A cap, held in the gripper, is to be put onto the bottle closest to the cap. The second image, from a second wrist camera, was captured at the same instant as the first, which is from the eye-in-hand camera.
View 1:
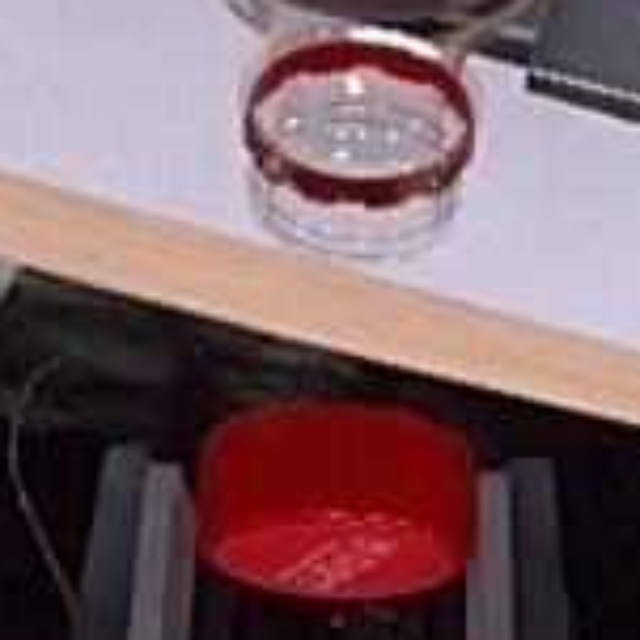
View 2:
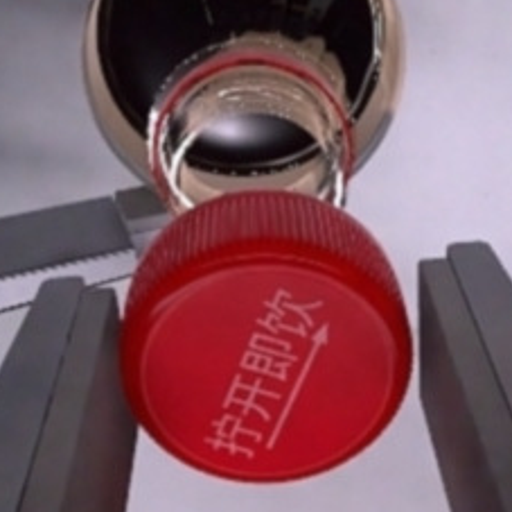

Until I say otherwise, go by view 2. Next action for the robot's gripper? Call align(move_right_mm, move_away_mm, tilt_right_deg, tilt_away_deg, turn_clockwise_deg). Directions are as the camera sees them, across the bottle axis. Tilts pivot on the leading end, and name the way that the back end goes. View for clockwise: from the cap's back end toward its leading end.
align(0.2, -0.5, 1, 0, 0)
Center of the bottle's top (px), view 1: (353, 215)
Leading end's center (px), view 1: (338, 456)
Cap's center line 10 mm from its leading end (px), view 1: (334, 542)
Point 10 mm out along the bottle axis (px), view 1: (348, 284)
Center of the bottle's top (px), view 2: (255, 189)
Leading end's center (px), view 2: (264, 311)
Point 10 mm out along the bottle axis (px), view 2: (258, 220)
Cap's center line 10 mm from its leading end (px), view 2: (266, 363)
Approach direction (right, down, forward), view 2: [-0.07, -0.48, 0.88]
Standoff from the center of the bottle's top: 32.3 mm
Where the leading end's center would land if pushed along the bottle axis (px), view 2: (254, 192)
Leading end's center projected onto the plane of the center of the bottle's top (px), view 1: (354, 213)
